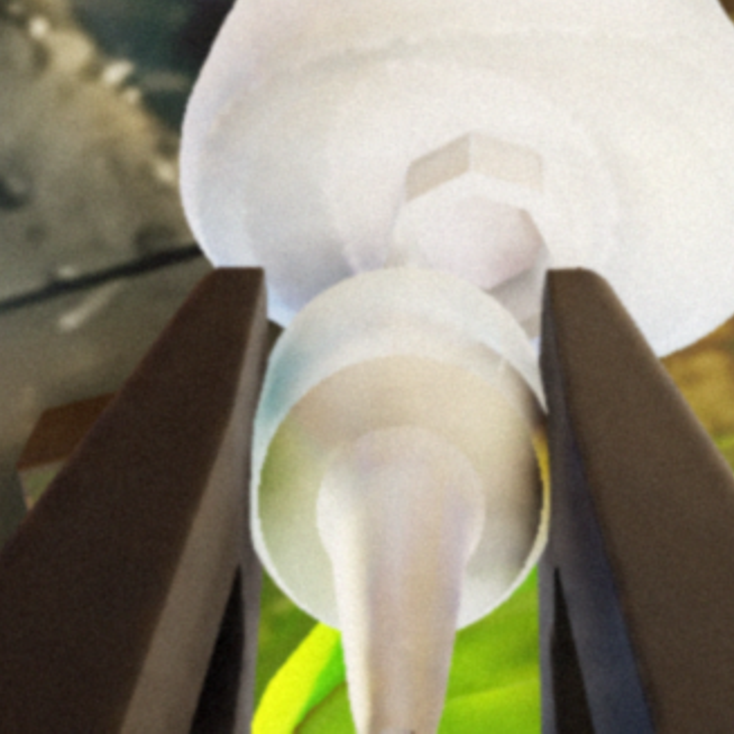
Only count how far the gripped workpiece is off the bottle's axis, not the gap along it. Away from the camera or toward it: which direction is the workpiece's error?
Away from the camera.

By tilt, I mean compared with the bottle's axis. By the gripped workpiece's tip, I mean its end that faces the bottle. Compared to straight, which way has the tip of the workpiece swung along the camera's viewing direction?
Away from the camera

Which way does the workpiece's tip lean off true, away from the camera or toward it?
Away

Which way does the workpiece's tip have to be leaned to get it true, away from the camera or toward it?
Toward

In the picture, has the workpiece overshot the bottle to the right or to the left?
It has overshot to the left.

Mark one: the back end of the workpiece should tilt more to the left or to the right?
left

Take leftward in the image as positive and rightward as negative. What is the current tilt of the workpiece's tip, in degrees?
2°

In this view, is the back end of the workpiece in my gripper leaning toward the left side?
No
